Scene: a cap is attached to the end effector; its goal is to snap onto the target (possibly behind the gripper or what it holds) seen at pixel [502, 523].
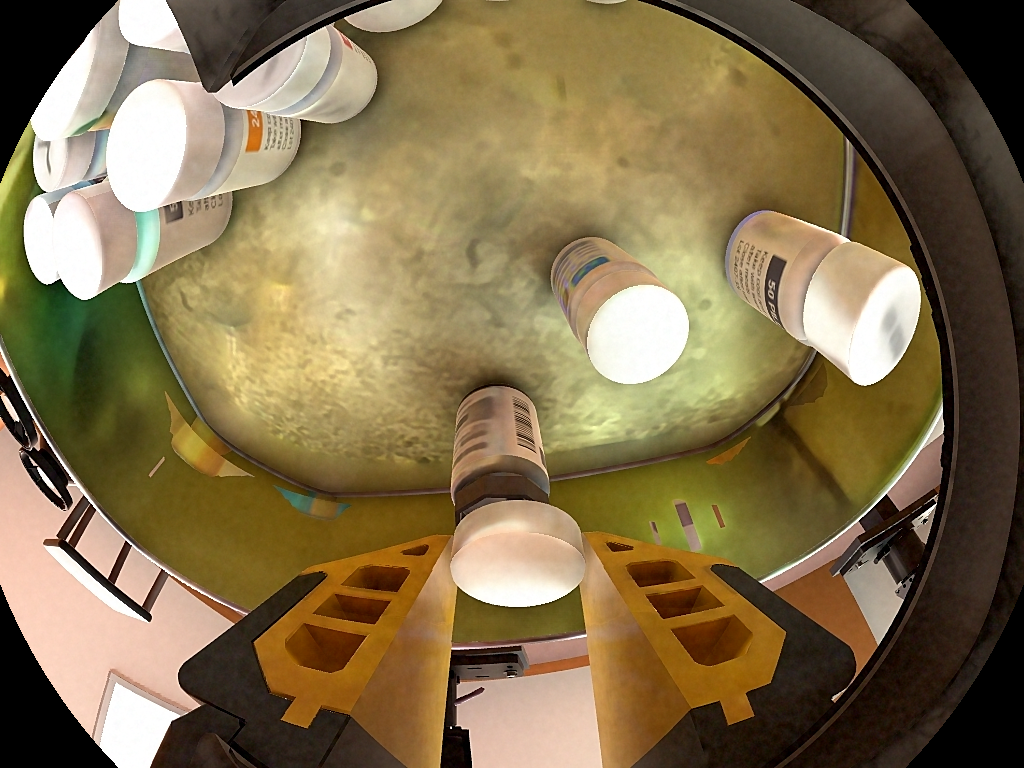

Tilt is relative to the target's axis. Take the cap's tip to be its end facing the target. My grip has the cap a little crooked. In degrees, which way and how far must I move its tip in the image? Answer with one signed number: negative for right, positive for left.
3°

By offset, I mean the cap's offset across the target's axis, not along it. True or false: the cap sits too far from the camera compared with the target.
False

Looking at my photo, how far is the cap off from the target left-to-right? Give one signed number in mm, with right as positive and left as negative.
+3.8 mm

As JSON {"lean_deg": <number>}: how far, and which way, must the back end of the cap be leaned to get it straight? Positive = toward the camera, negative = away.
{"lean_deg": -6}

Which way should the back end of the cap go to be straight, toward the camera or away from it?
Away from the camera, by 6°.

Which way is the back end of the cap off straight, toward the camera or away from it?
Toward the camera, by 6°.
